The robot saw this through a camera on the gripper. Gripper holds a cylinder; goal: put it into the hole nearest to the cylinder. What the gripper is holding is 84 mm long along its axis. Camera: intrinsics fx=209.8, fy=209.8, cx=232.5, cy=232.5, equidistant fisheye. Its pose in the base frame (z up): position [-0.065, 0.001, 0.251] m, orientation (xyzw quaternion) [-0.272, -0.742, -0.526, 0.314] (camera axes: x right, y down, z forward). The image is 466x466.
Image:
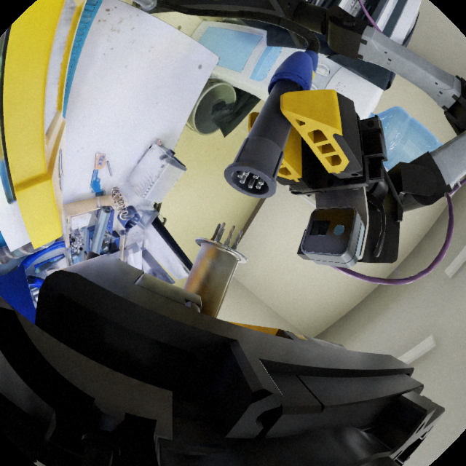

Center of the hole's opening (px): [249, 183]
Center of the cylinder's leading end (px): [230, 228]
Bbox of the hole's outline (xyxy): [231, 171, 268, 194]
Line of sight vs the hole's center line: 61°
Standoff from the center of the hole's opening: 25 mm
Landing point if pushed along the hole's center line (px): [247, 188]
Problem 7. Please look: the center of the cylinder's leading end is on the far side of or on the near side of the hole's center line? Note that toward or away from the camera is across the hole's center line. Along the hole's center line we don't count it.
Far side
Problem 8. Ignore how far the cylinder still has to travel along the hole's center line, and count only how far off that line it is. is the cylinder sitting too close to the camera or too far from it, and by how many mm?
too far from the camera, 7 mm
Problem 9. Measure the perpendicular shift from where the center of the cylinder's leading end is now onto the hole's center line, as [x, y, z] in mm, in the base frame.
[-0.4, -6.5, 1.2]
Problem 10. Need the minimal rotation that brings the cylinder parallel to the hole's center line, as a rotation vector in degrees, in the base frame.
[-1, 0, 2]
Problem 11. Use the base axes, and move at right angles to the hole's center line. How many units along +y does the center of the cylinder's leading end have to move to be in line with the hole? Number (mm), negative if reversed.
-6
